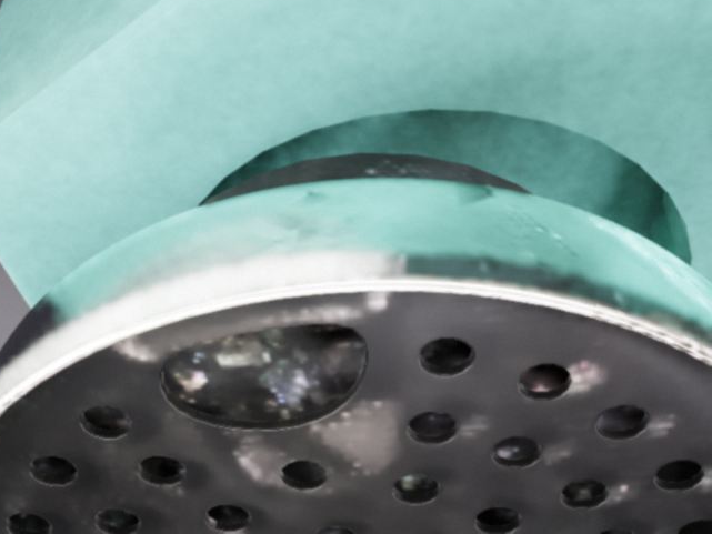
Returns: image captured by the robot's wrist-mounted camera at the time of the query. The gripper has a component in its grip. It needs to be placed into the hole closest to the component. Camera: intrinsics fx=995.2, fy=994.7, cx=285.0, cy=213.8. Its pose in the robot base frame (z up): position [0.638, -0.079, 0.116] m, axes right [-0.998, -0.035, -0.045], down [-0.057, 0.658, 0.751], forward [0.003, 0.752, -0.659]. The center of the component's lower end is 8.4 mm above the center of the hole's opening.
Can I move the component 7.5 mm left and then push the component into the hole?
No. That move goes the wrong way. Tilt the component's back end 11° away from the camera, pivoting on its leading end. Move the component 7.5 mm right. Then guide it straight in.
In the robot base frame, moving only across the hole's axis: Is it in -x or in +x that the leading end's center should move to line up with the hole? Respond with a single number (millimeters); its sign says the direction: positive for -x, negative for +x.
7.4
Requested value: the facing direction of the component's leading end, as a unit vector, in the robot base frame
[-0.01, 0.19, -0.98]
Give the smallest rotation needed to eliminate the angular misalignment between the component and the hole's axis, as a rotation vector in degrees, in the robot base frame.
[-11, -1, 0]
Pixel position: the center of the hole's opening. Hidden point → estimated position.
[425, 293]
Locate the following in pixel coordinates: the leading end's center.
[370, 348]
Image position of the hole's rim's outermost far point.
[426, 420]
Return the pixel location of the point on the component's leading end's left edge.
[133, 356]
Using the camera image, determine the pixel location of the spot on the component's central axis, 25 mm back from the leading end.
[374, 513]
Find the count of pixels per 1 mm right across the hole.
7.6
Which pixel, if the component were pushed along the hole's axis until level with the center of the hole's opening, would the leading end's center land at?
[369, 296]
